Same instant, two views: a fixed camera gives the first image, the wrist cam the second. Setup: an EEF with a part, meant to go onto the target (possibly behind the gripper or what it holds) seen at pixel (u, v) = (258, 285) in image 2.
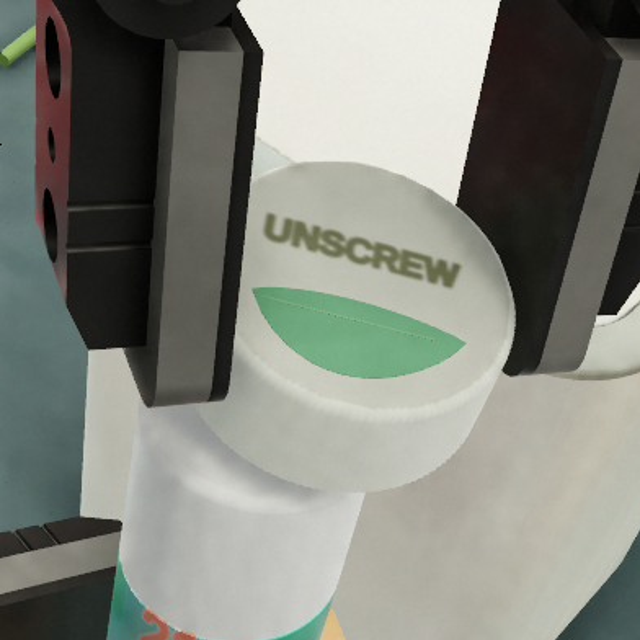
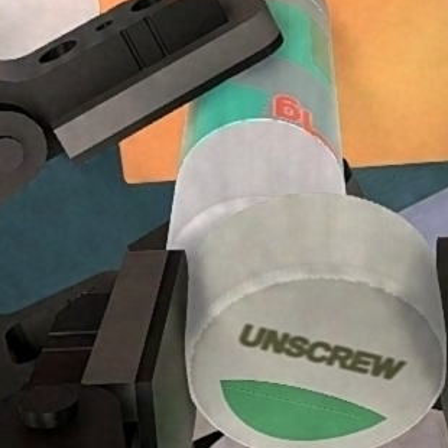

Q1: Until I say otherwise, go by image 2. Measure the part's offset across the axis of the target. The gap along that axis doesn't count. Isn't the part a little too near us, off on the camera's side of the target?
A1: Yes
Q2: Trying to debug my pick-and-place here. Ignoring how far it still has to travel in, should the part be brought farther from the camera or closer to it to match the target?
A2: Farther
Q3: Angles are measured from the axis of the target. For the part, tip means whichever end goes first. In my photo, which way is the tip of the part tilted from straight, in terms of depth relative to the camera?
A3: Toward the camera
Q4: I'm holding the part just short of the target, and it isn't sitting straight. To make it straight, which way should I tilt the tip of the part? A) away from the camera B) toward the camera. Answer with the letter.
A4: A
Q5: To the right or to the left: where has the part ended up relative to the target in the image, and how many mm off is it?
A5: To the right, 7.0 mm
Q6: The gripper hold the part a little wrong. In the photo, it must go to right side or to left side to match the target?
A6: Left side
